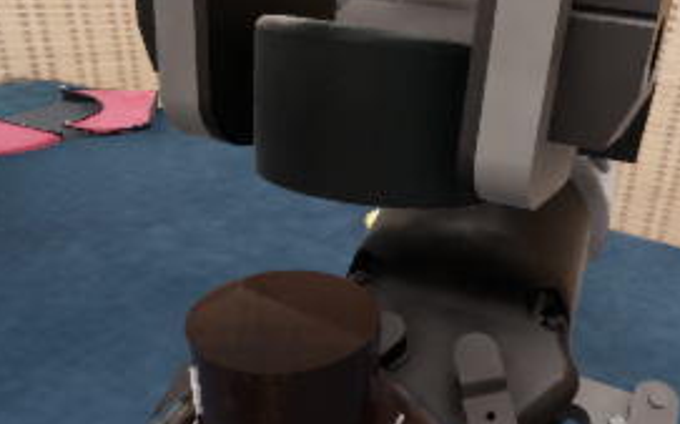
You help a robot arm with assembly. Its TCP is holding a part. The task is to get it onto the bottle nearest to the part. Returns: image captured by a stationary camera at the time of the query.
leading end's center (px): [382, 175]
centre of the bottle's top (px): [287, 313]
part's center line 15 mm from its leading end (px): [393, 39]
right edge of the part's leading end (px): [497, 184]
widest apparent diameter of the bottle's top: 197 px
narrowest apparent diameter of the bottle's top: 104 px
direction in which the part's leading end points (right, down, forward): [-0.13, 0.94, 0.32]
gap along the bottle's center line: 19.6 mm
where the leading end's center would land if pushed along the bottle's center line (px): [378, 317]

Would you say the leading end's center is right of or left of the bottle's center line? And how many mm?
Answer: right, 11.6 mm

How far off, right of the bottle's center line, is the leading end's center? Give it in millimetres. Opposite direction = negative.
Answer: 11.6

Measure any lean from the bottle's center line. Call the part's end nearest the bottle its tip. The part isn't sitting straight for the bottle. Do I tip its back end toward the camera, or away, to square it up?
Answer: Toward

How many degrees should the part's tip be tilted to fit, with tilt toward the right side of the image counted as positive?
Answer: 4°

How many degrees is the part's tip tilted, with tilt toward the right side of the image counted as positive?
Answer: -4°
